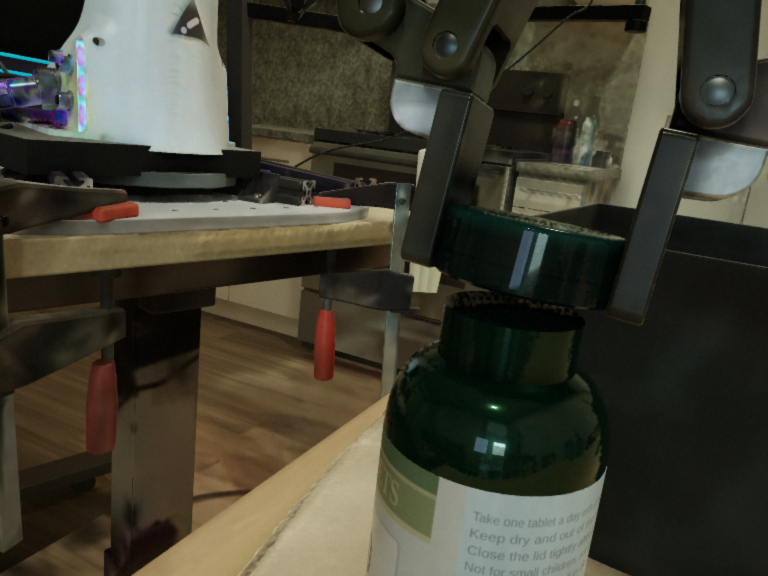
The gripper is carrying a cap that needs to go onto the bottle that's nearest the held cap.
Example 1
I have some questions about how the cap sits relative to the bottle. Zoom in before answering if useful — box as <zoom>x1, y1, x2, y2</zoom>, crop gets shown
<zoom>350, 170, 640, 460</zoom>
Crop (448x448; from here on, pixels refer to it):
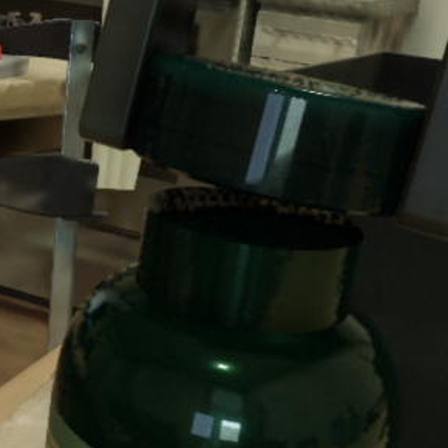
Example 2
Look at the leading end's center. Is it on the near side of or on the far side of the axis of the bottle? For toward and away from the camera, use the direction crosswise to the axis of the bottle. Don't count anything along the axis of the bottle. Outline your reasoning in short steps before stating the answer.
Leading end at (266, 177), bottle at (252, 215)
Gap along the axis ≈ 5.5 mm
Pushed straight on, it lands at (260, 214)
Its miss has a component of 2.3 px to the far side
Scale that way ≈ 1.74 px/mm
Offset = 2.3 / 1.74 = 1.3 mm
Answer: Far side
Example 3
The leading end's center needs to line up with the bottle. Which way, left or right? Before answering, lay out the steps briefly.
Leading end at (266, 177), bottle at (252, 215)
Gap along the axis ≈ 5.5 mm
Pushed straight on, it lands at (260, 214)
Its miss has a component of 7.5 px right
Scale that way ≈ 7.19 px/mm
Offset = 7.5 / 7.19 = 1.0 mm
Answer: Left
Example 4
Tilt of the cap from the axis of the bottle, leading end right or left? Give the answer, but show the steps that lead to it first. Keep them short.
Leading end at (266, 177)
10 mm back along its center line: (283, 108)
If it were straight, that would be at (278, 107)
The difference has a component of 4.8 px right
At about 7.35 px/mm, that's 4.8 / 7.35 = 0.7 mm
Its rear end leans asin(0.7 / 10) = 4° that way, so its leading end points left
Answer: Left
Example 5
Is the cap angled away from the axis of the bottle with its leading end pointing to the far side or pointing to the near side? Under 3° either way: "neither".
Near side
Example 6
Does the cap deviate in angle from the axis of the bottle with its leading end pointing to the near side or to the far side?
Near side
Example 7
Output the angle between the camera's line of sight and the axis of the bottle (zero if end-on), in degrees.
76
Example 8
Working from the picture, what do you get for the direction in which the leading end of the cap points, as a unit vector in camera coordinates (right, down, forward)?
[-0.19, 0.96, 0.18]
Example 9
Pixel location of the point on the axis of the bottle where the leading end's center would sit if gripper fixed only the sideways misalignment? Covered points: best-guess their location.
(259, 178)
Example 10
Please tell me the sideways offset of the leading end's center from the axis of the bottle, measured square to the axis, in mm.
1.7
